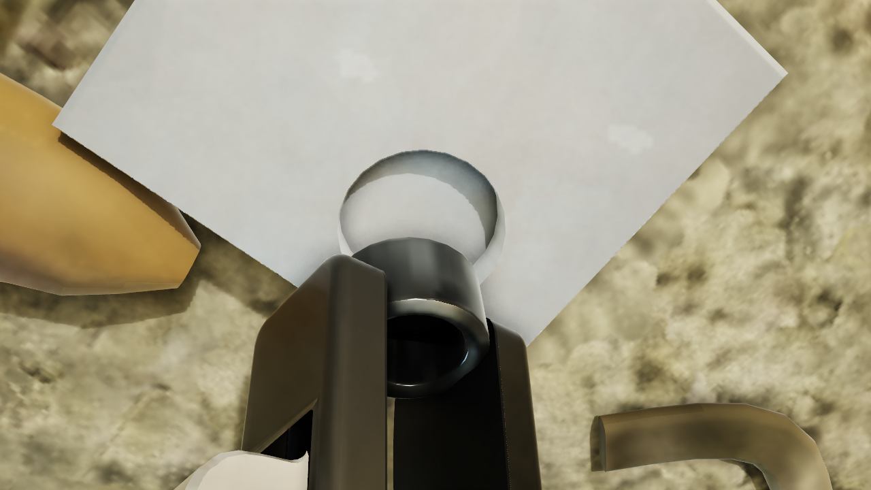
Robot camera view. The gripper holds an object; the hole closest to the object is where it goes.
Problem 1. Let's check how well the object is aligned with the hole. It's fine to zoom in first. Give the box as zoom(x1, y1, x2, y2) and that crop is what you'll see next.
zoom(200, 120, 560, 480)
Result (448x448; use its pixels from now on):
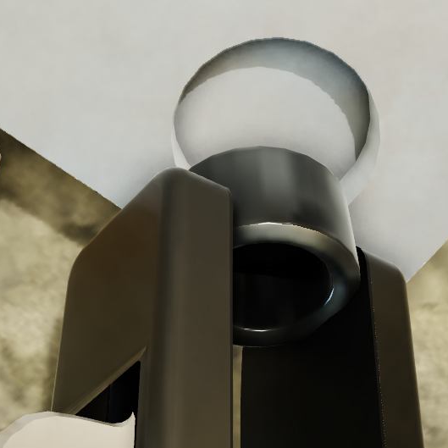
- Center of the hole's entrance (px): (277, 138)
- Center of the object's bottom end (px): (256, 209)
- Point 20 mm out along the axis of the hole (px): (292, 218)
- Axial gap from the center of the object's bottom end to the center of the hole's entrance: 5.5 mm
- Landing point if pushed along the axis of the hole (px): (254, 188)
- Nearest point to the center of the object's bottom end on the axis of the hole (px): (280, 157)

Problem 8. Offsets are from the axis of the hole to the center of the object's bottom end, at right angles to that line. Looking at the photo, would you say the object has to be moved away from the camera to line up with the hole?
No

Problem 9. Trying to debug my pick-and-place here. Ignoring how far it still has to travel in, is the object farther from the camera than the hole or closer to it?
Farther

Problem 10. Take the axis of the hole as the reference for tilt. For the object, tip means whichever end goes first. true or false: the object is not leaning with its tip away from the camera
true

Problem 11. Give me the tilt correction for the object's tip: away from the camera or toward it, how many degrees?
Away from the camera, 20°

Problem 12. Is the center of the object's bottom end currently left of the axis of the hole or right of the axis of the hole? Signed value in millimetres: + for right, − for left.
-3.5
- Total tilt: 20°
